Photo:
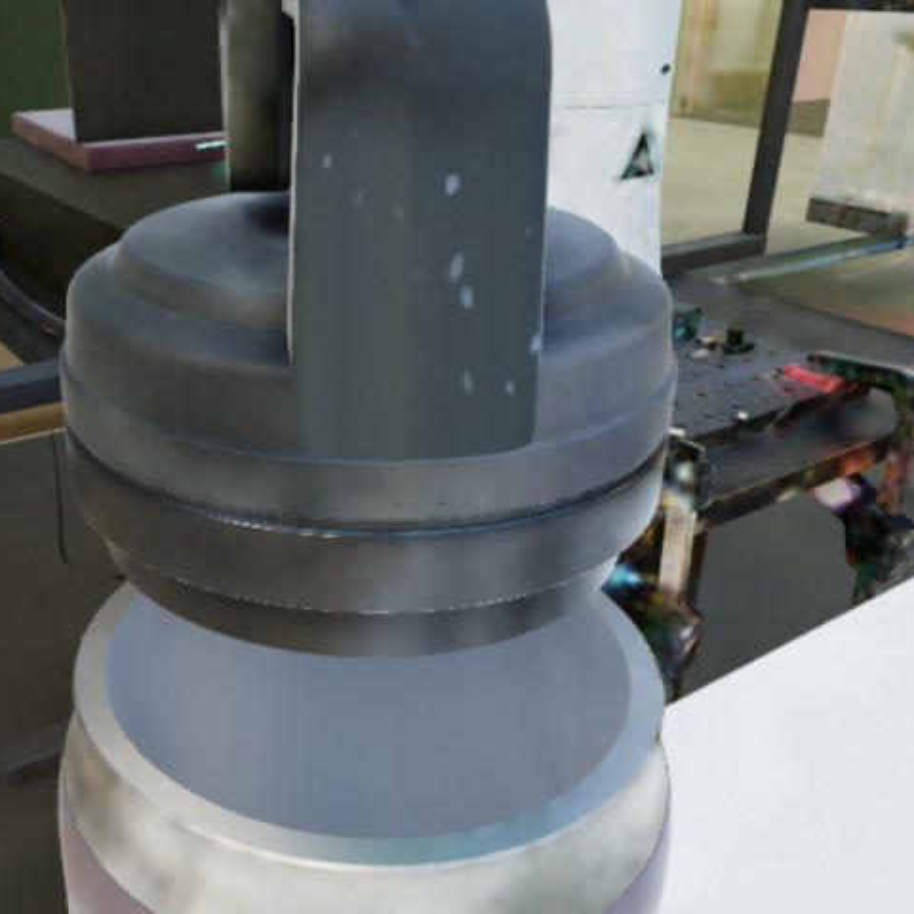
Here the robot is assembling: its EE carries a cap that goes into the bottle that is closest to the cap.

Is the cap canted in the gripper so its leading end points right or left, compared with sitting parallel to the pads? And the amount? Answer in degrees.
0 degrees

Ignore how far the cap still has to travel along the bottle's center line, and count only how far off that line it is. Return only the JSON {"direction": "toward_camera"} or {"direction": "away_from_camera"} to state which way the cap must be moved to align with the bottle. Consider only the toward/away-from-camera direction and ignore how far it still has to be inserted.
{"direction": "toward_camera"}

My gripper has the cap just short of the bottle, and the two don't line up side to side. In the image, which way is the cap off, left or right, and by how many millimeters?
Left, 1.2 mm

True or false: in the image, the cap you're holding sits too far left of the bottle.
True

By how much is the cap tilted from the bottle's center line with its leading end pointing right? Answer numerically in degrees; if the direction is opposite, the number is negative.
0
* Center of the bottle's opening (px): (364, 646)
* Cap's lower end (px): (359, 508)
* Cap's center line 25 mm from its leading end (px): (363, 335)
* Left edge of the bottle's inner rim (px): (108, 636)
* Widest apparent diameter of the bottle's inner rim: 528 px
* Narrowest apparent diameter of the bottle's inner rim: 313 px
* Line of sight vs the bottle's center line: 55 degrees
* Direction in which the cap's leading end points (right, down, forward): [0.00, 0.91, 0.42]
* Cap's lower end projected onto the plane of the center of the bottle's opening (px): (356, 607)
